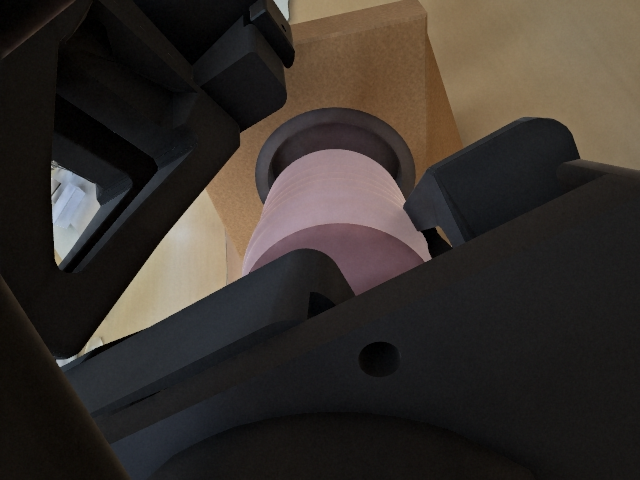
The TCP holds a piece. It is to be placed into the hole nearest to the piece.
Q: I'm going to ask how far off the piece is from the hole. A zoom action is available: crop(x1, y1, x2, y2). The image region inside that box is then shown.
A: crop(150, 80, 510, 440)
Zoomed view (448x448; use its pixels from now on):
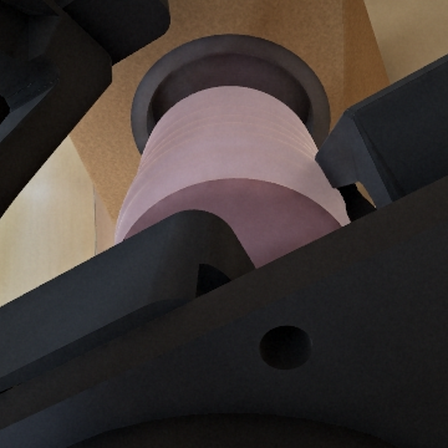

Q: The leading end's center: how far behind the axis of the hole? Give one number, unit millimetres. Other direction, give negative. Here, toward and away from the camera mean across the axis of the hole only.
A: 8.4

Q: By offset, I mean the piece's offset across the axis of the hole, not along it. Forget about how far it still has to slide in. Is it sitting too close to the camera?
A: No

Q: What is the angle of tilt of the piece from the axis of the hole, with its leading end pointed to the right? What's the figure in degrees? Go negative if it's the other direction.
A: 0.0

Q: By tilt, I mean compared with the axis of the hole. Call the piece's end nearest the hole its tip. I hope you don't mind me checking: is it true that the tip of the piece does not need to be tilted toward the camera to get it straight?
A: No

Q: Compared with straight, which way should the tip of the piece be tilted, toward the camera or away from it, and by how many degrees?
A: Toward the camera, 22.4°

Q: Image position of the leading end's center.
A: [229, 174]

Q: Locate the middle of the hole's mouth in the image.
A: [229, 130]

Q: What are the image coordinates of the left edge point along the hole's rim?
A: [146, 128]

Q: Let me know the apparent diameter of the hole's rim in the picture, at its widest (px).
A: 168 px

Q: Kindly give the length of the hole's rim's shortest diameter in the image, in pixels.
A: 140 px

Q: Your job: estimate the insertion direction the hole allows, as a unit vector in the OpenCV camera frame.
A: [0.04, -0.69, 0.73]

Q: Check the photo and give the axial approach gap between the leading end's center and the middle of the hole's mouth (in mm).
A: 22.0 mm

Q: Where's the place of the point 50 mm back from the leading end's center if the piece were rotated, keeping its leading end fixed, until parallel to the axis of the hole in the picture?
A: [227, 261]

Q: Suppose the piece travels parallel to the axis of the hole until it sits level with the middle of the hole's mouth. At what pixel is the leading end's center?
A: [230, 144]
